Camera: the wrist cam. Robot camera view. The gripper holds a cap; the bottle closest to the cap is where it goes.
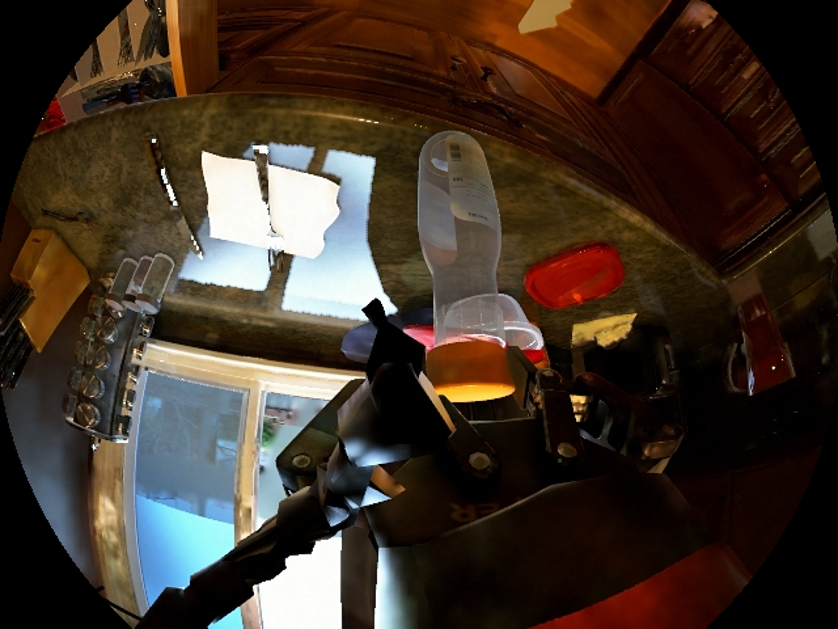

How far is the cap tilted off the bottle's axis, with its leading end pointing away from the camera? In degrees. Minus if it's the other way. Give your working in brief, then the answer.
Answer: If it were straight, the cap would be seen about 72° from end-on
It's seen about 73° from end-on
Its tail end leans 73 - 72 = 1° further from the camera, so its leading end points nearer to the camera
Final answer: -1
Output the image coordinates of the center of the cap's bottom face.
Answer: (465, 354)
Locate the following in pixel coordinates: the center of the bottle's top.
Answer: (470, 347)
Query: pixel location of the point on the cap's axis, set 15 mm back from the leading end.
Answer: (467, 380)
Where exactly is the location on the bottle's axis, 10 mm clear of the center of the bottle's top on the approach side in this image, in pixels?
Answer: (471, 364)
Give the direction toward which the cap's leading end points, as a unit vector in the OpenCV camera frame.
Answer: [0.00, -0.90, 0.43]
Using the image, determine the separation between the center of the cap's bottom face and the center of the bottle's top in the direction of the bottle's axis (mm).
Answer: 2.9
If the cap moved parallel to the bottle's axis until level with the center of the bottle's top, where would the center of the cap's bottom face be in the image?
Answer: (465, 349)
